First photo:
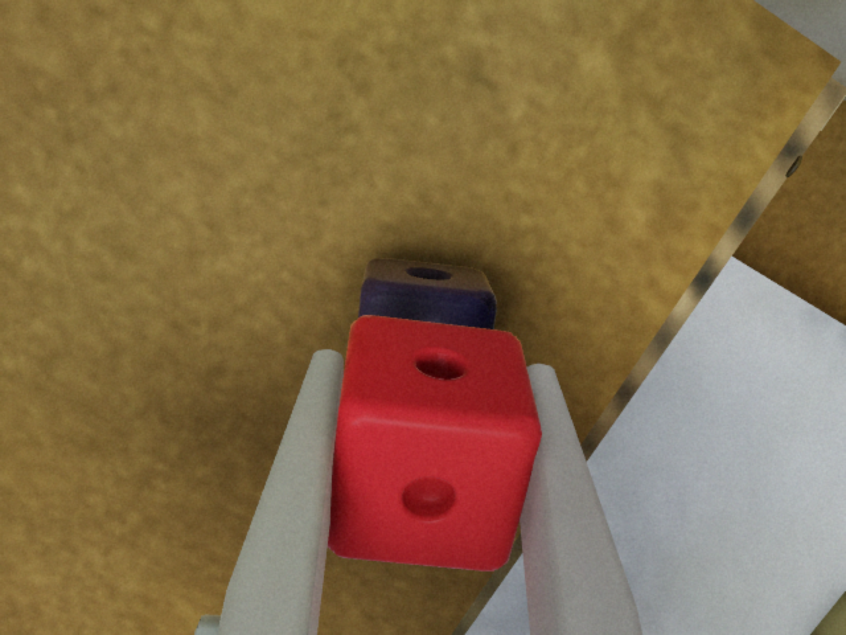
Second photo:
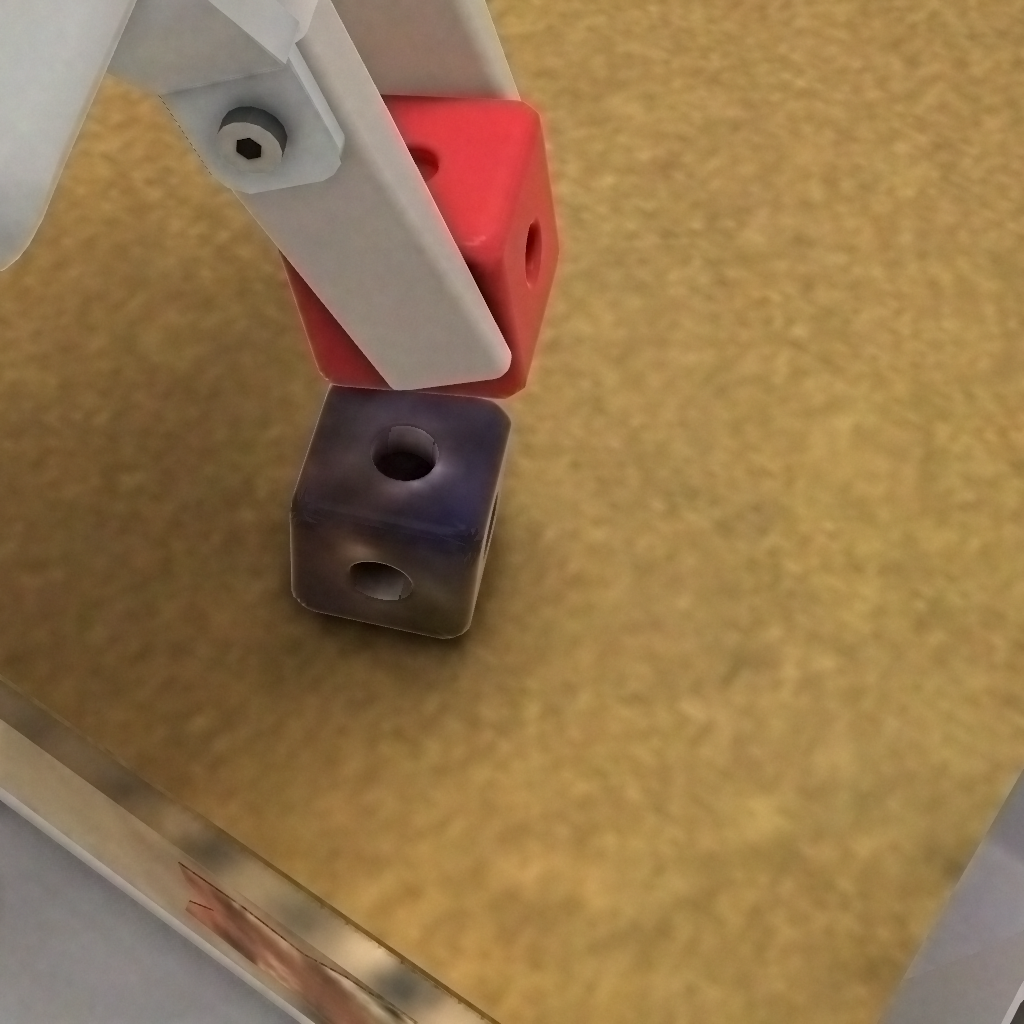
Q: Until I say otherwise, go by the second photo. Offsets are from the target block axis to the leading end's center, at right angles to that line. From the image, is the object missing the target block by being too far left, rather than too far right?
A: No

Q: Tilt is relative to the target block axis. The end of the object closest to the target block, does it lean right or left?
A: It leans right.

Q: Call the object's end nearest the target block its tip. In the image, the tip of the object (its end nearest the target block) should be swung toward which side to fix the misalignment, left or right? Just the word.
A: left

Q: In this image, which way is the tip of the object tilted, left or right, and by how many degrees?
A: Right, 12 degrees
